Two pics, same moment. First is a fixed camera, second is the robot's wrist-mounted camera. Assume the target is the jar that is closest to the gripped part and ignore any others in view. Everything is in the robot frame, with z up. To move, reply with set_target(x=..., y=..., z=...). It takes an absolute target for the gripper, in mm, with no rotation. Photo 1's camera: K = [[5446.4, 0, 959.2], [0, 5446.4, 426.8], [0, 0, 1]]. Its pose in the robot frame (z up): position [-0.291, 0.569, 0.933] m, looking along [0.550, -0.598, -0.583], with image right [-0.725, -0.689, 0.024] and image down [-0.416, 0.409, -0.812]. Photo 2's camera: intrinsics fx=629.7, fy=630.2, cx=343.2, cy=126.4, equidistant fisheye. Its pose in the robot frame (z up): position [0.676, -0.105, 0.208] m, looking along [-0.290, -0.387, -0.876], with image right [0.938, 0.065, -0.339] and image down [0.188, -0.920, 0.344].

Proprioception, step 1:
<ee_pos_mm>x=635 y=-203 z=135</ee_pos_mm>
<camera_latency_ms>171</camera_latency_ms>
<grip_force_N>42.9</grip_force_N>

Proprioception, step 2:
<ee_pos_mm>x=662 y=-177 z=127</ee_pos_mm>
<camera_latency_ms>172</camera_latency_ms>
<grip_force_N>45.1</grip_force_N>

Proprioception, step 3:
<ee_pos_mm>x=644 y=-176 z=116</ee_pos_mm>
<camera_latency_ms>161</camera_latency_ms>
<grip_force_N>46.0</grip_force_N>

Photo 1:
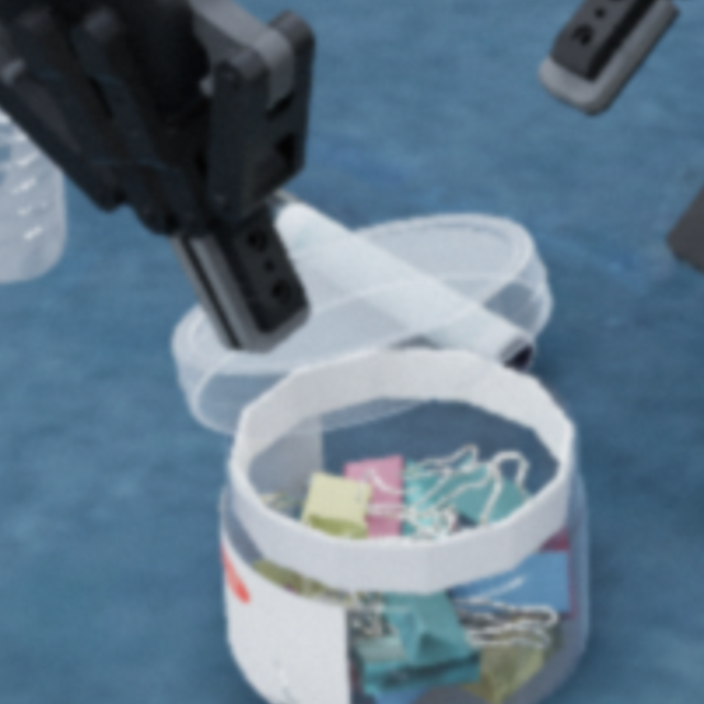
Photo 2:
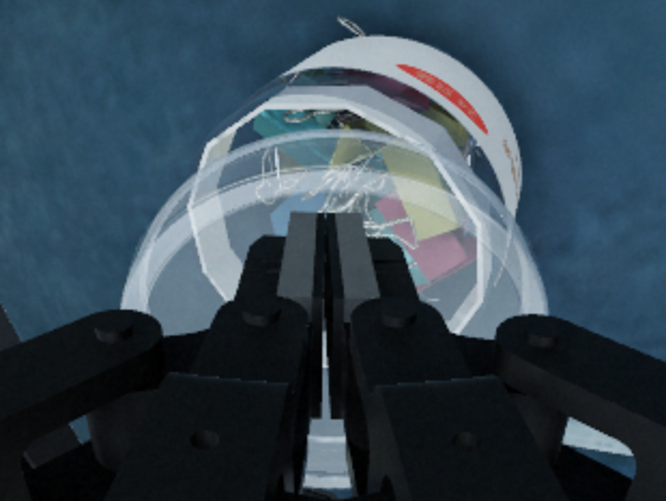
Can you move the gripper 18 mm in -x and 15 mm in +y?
set_target(x=626, y=-161, z=116)
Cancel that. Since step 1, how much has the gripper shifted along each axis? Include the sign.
x=9 y=27 z=-19
